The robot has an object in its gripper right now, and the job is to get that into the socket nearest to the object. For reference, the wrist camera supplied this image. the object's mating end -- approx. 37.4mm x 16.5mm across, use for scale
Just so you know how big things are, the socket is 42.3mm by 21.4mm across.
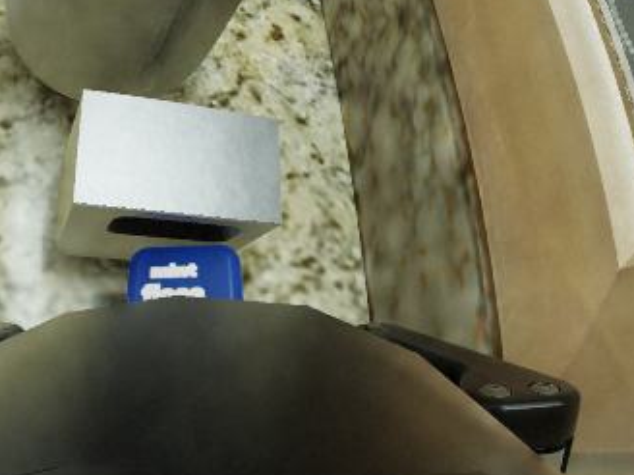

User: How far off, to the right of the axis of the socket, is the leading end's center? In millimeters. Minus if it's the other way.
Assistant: 4.1
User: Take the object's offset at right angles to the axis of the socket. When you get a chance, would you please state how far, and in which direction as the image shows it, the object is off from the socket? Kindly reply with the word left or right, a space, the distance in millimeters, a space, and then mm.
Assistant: right 4.1 mm
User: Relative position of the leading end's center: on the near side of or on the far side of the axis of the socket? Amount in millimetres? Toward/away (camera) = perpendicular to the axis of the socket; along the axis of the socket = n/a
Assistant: Hard to tell from this view: somewhere between 2.0 mm to the far side and 12.0 mm to the far side. A closer look or another angle would help.
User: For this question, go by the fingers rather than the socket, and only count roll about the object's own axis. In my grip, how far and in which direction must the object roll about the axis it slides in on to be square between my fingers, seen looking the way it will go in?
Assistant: 6.6° clockwise
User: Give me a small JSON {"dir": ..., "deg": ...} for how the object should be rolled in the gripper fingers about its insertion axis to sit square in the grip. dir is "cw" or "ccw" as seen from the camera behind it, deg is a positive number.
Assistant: {"dir": "cw", "deg": 6.6}
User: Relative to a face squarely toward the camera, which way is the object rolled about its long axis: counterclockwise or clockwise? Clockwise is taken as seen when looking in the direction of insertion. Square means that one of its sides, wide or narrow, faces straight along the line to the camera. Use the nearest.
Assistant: counterclockwise
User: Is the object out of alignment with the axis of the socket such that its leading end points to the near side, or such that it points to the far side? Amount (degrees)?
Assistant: far side, 14.2°
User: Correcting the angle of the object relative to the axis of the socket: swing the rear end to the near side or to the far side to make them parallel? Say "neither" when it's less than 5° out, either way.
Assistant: far side
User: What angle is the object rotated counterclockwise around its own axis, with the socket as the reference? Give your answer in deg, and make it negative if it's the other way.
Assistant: 23.3
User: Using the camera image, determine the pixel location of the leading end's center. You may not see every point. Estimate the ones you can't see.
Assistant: (186, 252)
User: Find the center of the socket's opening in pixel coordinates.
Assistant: (174, 230)
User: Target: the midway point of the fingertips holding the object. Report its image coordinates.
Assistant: (185, 331)
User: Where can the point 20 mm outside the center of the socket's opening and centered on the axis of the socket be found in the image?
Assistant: (172, 291)
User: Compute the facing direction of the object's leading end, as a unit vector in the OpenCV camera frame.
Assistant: [0.00, -0.89, 0.45]
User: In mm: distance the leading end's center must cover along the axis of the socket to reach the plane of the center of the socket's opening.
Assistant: 5.7 mm
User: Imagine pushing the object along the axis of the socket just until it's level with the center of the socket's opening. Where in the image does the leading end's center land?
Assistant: (186, 235)
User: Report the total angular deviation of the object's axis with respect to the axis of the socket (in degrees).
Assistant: 14.2°
